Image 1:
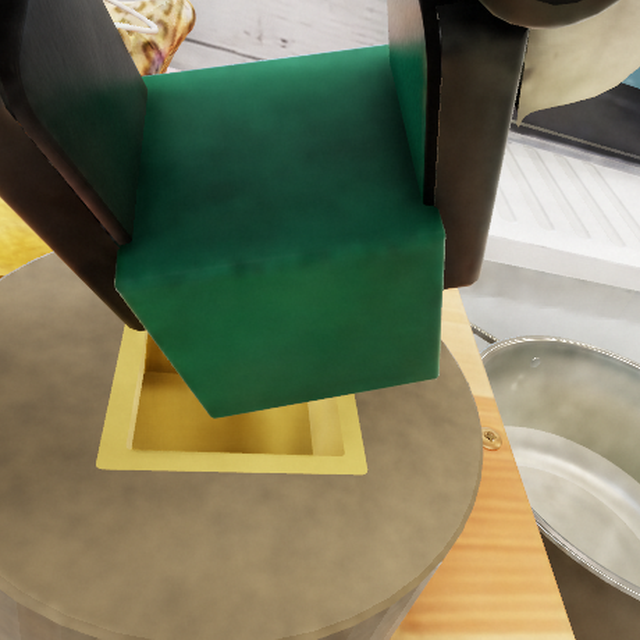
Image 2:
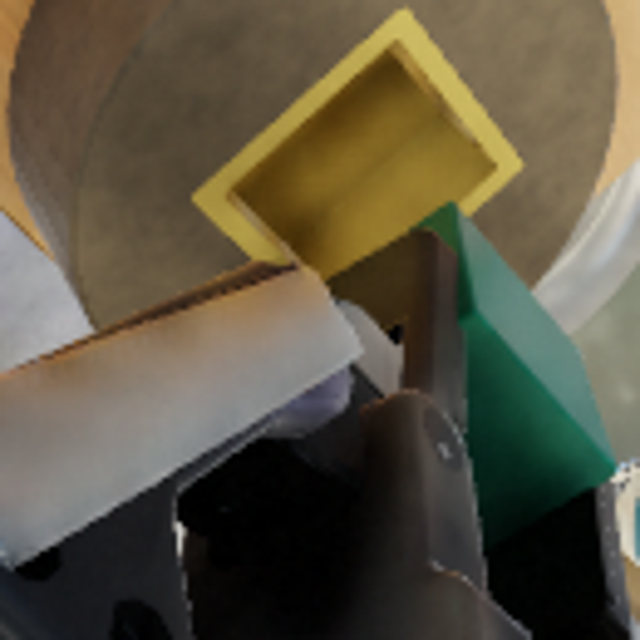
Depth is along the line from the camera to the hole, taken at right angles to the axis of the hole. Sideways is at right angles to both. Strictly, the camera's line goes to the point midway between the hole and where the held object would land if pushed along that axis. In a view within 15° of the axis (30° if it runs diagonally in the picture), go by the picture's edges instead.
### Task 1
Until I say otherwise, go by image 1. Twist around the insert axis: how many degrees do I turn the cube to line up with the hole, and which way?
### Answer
2°, clockwise
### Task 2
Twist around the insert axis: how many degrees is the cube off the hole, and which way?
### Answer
2°, counterclockwise
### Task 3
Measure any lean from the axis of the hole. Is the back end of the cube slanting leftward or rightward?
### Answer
It slants leftward.
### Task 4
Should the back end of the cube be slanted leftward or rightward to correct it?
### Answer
It should be slanted rightward.
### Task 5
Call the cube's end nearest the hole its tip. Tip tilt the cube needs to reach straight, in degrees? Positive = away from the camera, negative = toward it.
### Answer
-21°
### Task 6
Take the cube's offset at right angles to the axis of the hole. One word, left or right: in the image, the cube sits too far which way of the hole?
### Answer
right
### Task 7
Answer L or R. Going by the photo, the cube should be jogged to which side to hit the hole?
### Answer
L
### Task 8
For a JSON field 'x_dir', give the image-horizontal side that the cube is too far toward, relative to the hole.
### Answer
right
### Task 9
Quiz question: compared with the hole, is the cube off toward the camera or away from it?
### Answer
Toward it
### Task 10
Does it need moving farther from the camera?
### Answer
Yes.
